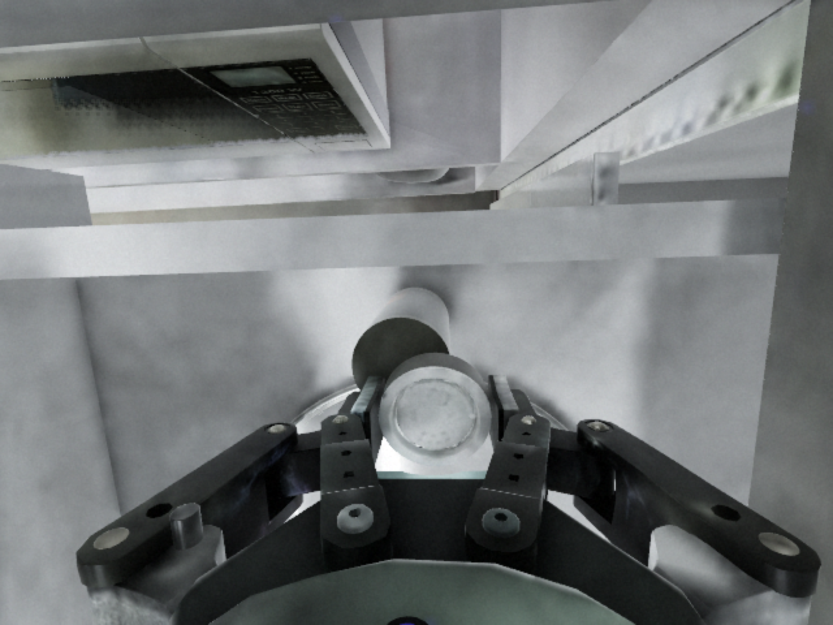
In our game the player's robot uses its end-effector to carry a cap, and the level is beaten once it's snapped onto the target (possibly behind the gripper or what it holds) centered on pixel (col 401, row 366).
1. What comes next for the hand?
Swing the cap's rear end 7° toward the camera, pivoting on its leading end. Move the cap 15 mm left and 9 mm toward the camera. Then guide it straight on.

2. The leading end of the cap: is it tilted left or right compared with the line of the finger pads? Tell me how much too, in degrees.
0°
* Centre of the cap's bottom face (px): (435, 400)
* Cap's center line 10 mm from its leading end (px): (435, 414)
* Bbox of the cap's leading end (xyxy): [383, 353, 488, 445]
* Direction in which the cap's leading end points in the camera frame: [0.06, -0.31, 0.95]
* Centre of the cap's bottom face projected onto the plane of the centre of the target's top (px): (435, 392)
